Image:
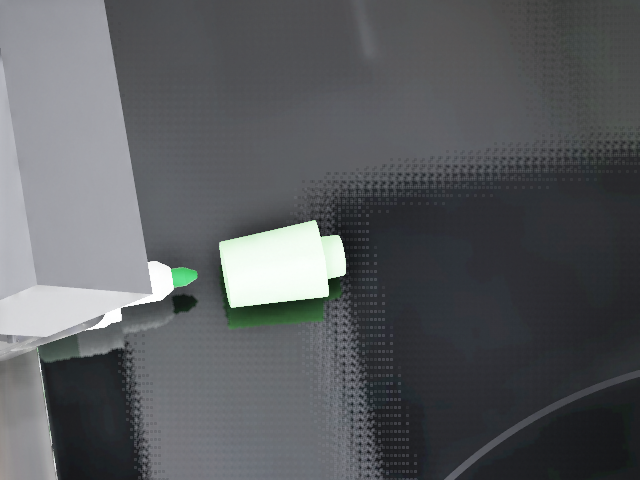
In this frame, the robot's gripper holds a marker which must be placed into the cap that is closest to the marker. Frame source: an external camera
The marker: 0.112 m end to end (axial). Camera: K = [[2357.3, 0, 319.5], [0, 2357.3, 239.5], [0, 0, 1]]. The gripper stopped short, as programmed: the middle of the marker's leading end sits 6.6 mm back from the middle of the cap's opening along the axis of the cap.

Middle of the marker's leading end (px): (197,274)
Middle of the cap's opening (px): (225,274)
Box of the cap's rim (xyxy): [220, 244, 230, 304]
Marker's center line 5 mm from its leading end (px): (176,277)
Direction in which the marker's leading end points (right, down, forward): [0.98, -0.16, 0.11]
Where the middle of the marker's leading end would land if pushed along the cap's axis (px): (224,269)
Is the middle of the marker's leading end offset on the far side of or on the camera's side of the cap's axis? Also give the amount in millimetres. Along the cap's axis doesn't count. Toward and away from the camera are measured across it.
Can't tell exactly from this view: somewhere between 15 mm to the camera's side and 2 mm to the far side. I'd look again from closer, or from another side.
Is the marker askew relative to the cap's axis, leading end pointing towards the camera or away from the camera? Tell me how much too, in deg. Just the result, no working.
1° away
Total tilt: 1°
